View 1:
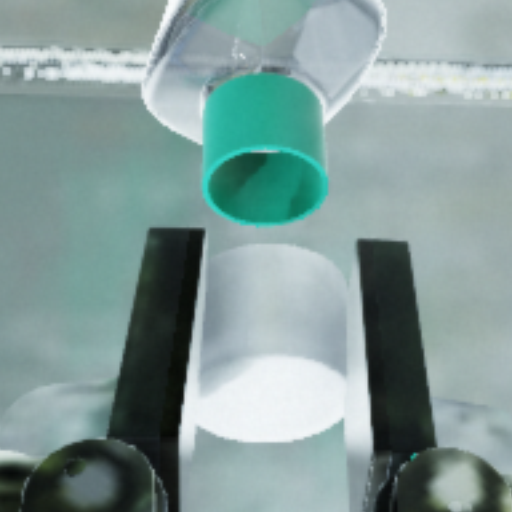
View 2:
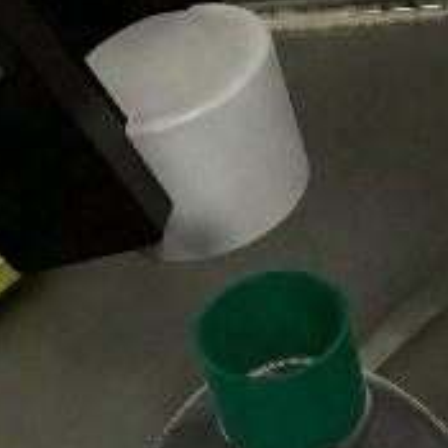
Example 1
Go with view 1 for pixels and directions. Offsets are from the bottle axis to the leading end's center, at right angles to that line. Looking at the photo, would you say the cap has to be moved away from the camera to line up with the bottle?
Yes
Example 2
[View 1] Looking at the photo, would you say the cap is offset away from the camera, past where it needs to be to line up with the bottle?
No
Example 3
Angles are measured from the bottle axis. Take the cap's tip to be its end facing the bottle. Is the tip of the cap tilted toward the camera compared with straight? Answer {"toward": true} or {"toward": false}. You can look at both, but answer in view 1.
{"toward": false}
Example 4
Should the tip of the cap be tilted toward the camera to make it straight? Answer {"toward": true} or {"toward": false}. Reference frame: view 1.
{"toward": true}
